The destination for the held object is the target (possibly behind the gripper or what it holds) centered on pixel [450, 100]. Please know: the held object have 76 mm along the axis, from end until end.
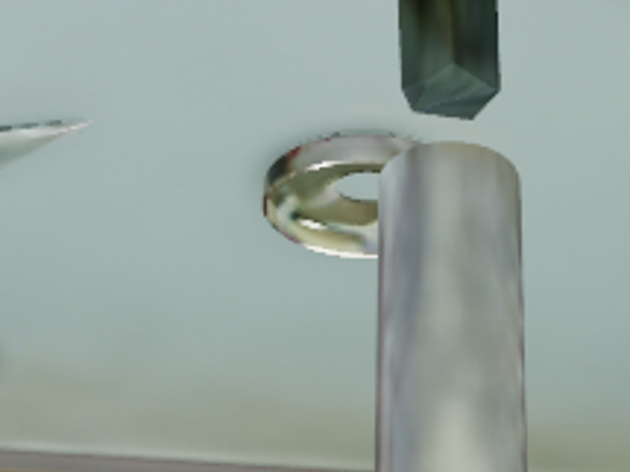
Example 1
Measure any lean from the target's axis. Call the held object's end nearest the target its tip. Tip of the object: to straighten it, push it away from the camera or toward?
Toward

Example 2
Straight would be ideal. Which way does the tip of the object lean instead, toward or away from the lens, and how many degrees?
Away from the lens, 8°

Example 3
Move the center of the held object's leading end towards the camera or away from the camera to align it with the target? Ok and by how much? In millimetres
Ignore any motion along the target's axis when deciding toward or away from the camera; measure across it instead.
2.1 mm away

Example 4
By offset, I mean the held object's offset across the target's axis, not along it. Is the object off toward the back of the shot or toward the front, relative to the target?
Toward the front

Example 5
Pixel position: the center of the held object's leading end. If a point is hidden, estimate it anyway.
(449, 185)

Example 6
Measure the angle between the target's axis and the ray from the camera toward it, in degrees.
60

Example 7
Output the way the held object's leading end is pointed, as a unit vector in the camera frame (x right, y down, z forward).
[0.00, -0.94, 0.35]

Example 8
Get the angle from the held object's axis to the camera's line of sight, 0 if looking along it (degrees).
55

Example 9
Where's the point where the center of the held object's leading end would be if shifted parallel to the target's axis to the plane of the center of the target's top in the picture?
(449, 87)
